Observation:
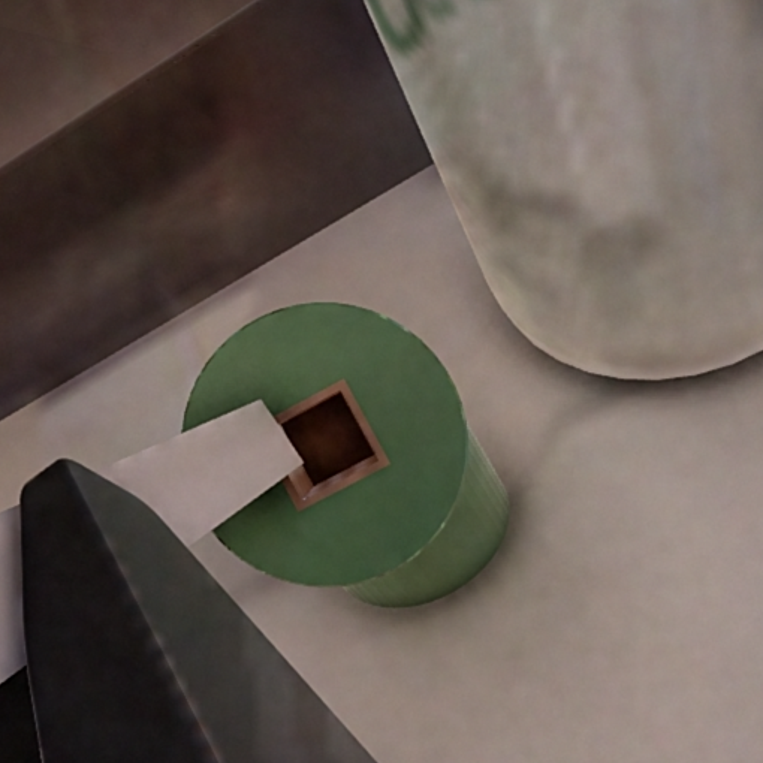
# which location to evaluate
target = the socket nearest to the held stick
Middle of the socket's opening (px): [320, 445]
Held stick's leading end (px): [249, 453]
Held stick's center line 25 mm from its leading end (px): [181, 492]
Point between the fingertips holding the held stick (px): [16, 548]
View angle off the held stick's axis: 18 deg
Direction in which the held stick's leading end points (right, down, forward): [0.33, -0.11, 0.94]
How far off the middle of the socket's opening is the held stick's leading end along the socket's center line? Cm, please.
Hard to tell when looking along the axis: about 0 to 0.6 cm. A look from the side would help.
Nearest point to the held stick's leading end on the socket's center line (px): [319, 447]
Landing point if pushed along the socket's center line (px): [252, 451]
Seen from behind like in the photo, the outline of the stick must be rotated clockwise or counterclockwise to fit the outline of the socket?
clockwise
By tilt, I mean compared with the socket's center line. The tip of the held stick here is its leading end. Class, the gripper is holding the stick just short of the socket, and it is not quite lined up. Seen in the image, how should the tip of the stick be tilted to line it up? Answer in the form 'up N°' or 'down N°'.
down 5°
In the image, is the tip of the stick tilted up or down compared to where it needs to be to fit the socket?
up
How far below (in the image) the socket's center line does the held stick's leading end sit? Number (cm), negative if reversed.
+0.1
